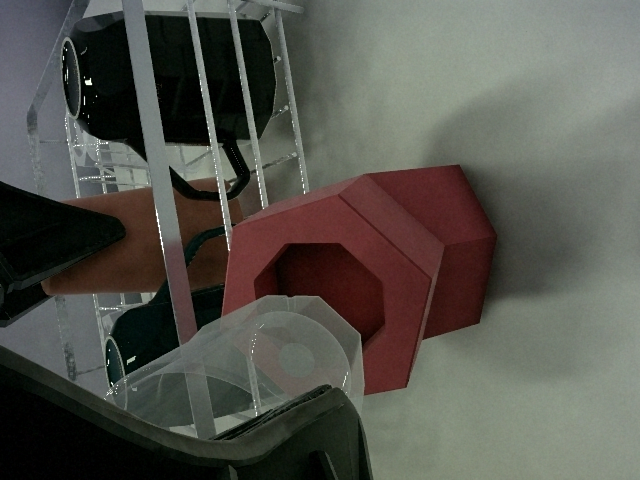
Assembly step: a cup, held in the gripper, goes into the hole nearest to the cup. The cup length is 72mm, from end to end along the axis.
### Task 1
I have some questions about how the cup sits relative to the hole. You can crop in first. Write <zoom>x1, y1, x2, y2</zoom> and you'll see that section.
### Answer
<zoom>170, 180, 450, 460</zoom>
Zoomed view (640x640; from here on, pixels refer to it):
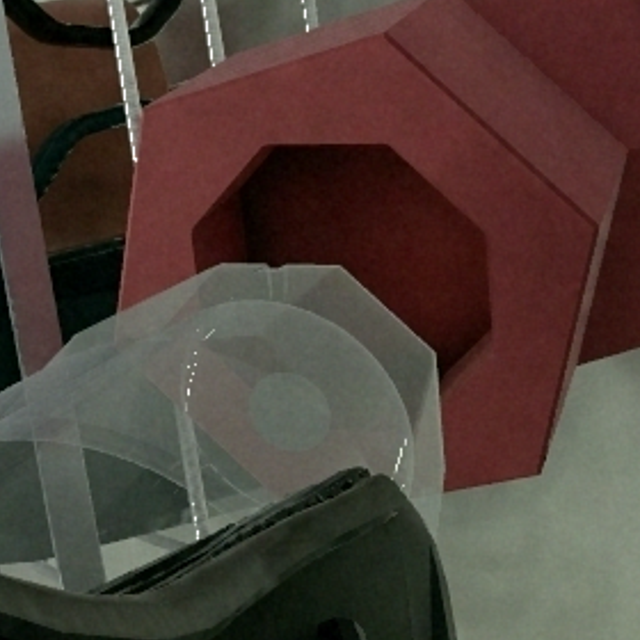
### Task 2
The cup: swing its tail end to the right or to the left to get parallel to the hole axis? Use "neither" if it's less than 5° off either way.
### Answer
neither
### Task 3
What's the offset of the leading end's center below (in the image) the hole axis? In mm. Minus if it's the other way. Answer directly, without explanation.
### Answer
5.2
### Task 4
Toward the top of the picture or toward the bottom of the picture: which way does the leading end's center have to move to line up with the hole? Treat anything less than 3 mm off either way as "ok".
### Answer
up
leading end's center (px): x=295, y=404
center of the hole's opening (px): x=338, y=291
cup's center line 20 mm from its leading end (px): x=249, y=468
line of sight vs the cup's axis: 32°
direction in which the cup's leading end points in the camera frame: [0.28, -0.26, 0.92]
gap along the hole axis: 31.7 mm
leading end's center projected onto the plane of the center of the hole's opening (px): x=354, y=321
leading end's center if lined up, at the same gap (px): x=276, y=369
